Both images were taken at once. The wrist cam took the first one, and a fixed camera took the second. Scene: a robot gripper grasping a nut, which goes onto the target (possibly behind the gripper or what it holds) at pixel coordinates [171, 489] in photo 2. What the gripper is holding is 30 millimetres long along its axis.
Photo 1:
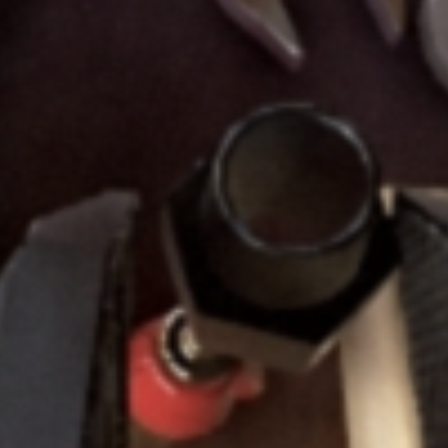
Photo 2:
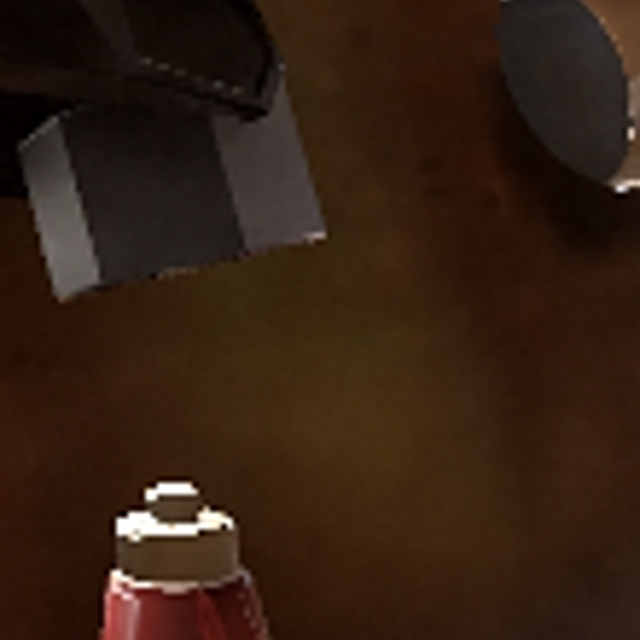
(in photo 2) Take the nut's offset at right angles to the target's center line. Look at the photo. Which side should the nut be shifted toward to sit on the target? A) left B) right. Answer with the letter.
A

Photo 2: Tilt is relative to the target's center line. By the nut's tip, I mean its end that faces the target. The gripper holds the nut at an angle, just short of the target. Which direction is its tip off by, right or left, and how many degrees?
Right, 10 degrees

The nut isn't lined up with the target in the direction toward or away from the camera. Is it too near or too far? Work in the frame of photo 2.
Too near

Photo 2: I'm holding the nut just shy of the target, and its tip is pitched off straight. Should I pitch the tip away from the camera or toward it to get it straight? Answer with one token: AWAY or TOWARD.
AWAY

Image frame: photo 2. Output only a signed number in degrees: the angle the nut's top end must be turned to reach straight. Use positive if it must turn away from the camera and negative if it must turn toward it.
-5

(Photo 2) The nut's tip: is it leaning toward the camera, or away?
toward
